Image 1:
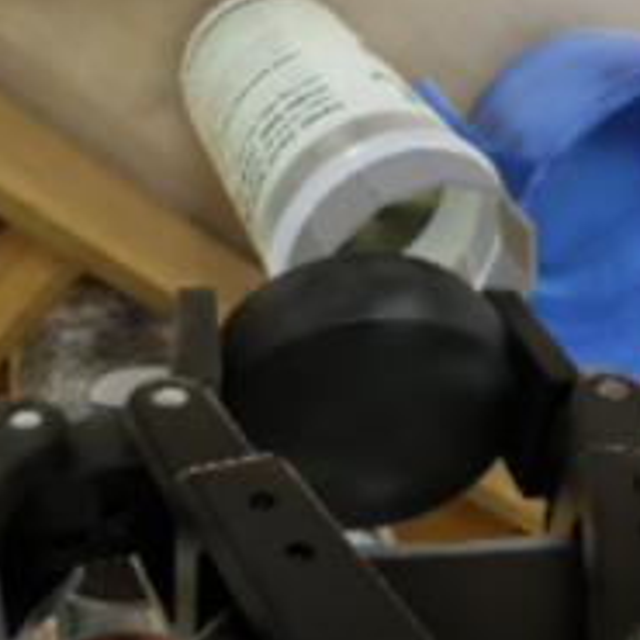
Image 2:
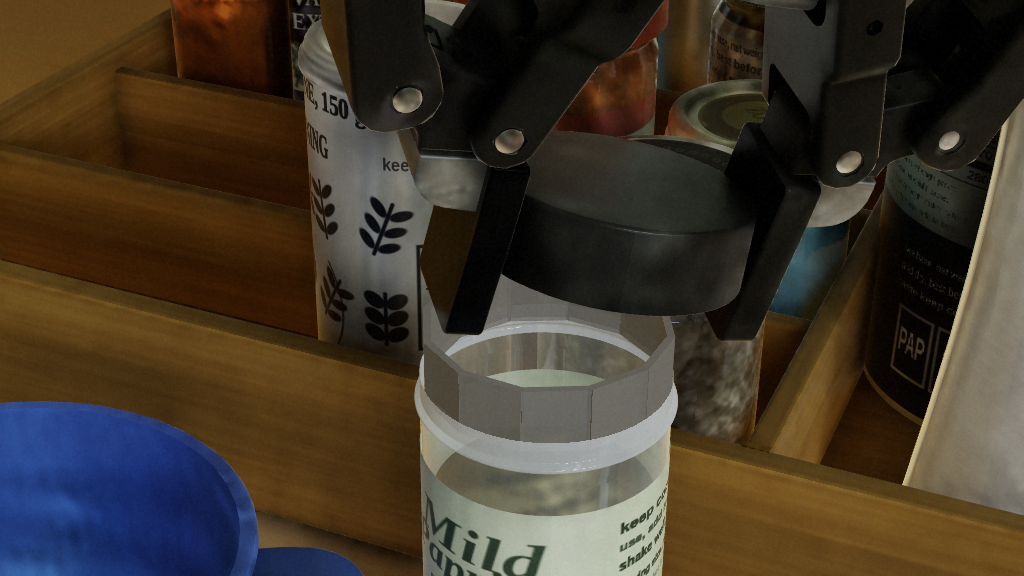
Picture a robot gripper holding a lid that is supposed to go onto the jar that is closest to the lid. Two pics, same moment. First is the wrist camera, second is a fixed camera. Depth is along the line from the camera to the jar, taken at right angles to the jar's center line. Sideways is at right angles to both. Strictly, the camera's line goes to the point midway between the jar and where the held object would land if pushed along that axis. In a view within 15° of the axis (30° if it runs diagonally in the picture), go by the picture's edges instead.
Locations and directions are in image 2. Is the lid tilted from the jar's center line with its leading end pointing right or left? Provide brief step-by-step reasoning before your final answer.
Leading end at (603, 256)
10 mm back along its center line: (614, 205)
If it were straight, that would be at (605, 207)
The difference has a component of 9.0 px right
At about 5.55 px/mm, that's 9.0 / 5.55 = 1.6 mm
Its rear end leans asin(1.6 / 10) = 9° that way, so its leading end points left
Final answer: Left

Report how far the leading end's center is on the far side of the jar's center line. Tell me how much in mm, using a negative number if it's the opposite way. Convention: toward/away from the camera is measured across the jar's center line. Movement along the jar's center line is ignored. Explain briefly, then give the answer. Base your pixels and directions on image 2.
Image 2: leading end at (603, 256), jar at (547, 322)
Image 1: leading end at (353, 371), jar at (426, 293)
Let g be the gap along the axis, d the offset away from image 2's camera, and s the offset to the right in image 2
s ≈ 9.7 mm
In image 2 it looks 12.2 mm out along the axis: 0.85 g + 0.52 d - 0.01 s = 12.2
In image 1 it looks -17.8 mm across the axis (right is positive): -0.84 d - 0.54 s = -17.8
Solving: g = 5.3 mm, d = 15.0 mm
Final answer: 15.0

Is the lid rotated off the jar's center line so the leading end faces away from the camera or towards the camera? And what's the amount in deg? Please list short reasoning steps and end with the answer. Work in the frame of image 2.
Leading end at (603, 256)
10 mm back along its center line: (614, 205)
If it were straight, that would be at (605, 207)
The difference has a component of 3.3 px away from the camera
At about 2.54 px/mm, that's 3.3 / 2.54 = 1.3 mm
Its rear end leans asin(1.3 / 10) = 7° that way, so its leading end points towards the camera
Final answer: 7° towards
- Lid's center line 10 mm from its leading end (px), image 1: (361, 413)
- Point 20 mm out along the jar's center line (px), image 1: (475, 364)
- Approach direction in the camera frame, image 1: [-0.20, -0.51, 0.84]
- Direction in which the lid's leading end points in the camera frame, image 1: [-0.01, -0.58, 0.82]
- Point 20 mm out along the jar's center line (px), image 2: (549, 222)
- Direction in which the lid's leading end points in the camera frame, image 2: [-0.17, 0.91, 0.38]
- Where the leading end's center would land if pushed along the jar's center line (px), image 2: (602, 281)
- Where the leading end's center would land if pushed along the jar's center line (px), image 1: (343, 352)
